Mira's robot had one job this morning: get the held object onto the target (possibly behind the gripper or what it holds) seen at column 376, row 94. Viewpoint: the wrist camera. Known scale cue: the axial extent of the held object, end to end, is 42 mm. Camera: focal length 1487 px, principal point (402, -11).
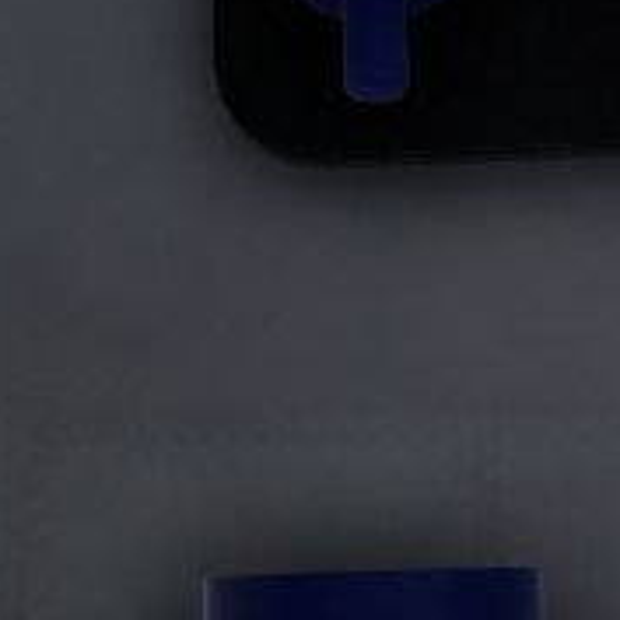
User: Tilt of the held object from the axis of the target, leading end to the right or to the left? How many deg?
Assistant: right, 1.4°
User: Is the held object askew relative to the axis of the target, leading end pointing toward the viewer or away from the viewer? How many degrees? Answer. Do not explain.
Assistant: toward, 6.0°
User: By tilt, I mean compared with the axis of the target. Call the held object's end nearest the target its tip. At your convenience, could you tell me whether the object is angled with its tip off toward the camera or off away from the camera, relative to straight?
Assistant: Toward
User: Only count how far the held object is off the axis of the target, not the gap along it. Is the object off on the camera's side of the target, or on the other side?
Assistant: the camera's side
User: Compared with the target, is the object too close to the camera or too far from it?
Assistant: Too close
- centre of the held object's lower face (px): (373, 574)
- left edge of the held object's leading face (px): (204, 579)
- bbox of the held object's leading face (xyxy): [205, 567, 542, 579]
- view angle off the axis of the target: 65.6°
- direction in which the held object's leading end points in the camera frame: [-0.03, -0.92, 0.38]
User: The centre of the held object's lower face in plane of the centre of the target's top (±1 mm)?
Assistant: no
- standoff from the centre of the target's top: 30.7 mm
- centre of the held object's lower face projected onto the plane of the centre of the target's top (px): (353, 79)
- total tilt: 6.1°
